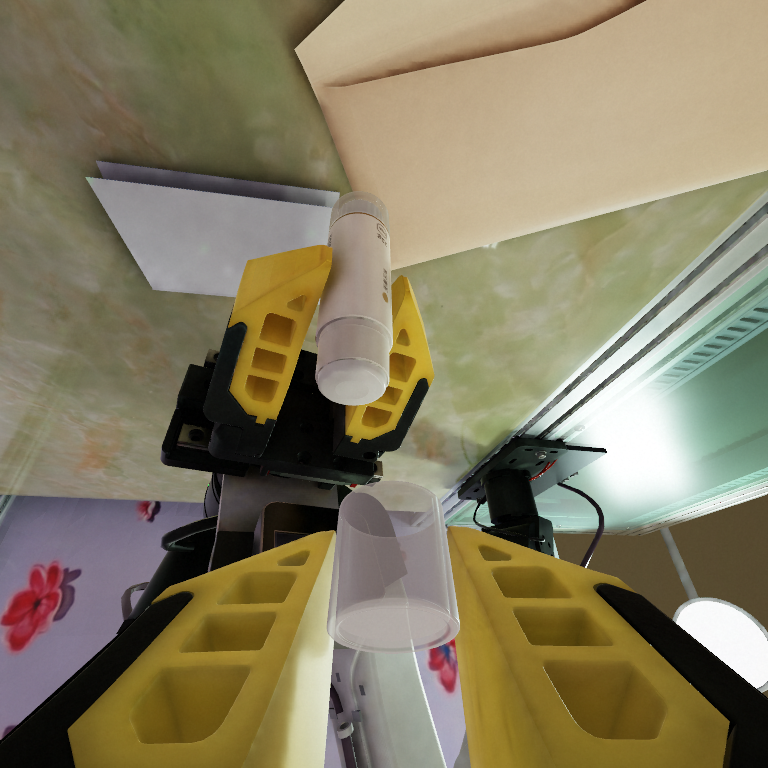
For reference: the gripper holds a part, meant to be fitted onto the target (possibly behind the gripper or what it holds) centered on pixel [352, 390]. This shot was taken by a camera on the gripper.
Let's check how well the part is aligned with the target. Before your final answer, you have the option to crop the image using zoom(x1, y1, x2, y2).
zoom(90, 240, 560, 710)
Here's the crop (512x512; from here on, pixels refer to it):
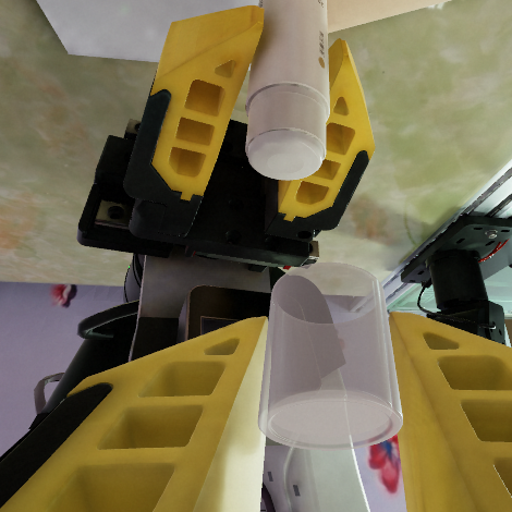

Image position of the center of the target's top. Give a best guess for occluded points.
[286, 163]

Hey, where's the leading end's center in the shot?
[327, 296]

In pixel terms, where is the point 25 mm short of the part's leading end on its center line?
[330, 419]

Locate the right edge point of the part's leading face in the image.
[383, 296]

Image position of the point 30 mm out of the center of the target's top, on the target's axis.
[283, 270]

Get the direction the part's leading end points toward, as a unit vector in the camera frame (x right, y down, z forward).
[0.00, -0.63, 0.78]

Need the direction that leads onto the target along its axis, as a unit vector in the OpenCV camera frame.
[-0.03, -0.82, 0.57]

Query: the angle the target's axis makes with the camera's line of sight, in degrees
56°

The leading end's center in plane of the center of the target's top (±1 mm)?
no

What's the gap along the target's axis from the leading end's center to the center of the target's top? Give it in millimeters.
35.8 mm

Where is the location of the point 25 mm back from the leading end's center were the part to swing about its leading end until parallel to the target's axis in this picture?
[332, 427]

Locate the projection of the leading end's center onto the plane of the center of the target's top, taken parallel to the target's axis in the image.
[323, 164]

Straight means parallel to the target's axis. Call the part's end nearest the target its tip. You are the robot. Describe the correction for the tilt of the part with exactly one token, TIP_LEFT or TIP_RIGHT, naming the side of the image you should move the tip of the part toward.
TIP_LEFT

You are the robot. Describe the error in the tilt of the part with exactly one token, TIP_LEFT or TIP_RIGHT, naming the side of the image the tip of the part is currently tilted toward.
TIP_RIGHT

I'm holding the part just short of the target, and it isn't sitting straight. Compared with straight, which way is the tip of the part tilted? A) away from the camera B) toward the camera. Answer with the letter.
A

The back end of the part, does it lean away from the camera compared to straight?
No

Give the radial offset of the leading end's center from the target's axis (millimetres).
10.1 mm
